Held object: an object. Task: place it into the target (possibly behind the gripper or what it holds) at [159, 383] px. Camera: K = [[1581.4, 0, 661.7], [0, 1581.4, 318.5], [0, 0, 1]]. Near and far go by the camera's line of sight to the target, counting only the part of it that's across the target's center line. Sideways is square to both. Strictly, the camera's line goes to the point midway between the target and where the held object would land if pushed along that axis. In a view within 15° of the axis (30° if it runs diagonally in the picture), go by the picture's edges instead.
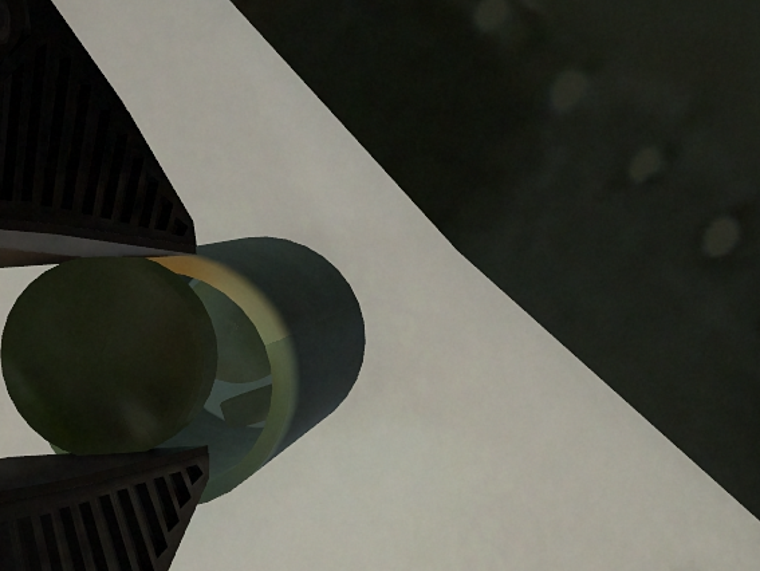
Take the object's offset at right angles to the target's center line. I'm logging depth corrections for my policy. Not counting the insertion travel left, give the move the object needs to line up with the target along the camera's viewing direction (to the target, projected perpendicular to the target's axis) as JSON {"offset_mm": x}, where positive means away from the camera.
{"offset_mm": 5.3}
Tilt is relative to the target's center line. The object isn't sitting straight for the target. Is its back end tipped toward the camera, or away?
Away
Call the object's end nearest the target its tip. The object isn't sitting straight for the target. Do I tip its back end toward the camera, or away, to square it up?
Toward
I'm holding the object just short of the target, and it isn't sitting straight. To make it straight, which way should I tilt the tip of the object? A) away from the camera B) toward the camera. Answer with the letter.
A
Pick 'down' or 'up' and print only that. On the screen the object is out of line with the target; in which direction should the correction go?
down
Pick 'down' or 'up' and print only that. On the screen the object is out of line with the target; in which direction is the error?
up
